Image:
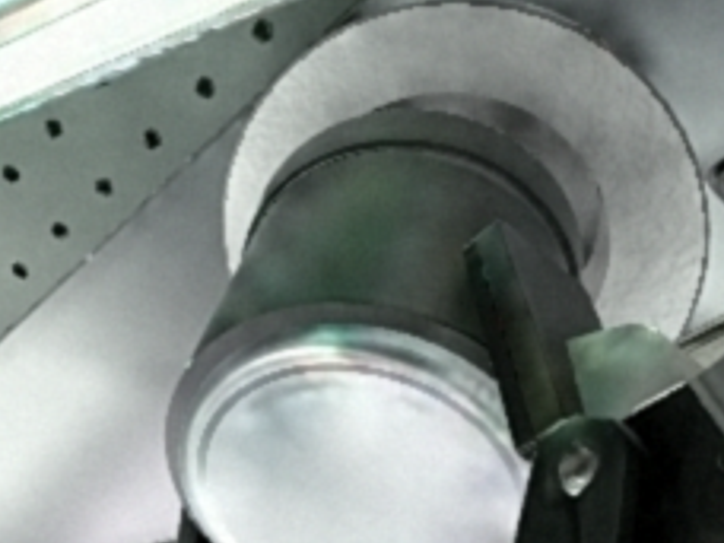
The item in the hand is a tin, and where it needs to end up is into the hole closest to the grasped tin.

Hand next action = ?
Tilt the tin's back end 4° left and 6° towards the camera, pivoting on its leading end. Shift the tin 0.0063 m right. Then slide it straight in.
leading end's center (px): (409, 266)
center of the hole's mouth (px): (443, 249)
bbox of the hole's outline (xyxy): [294, 92, 610, 387]
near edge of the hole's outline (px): (497, 99)
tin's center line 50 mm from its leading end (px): (380, 404)
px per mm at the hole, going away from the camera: 3.7
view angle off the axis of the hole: 20°
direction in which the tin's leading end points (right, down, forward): [0.22, -0.43, 0.87]
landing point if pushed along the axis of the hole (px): (420, 240)
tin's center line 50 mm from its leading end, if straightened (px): (367, 372)
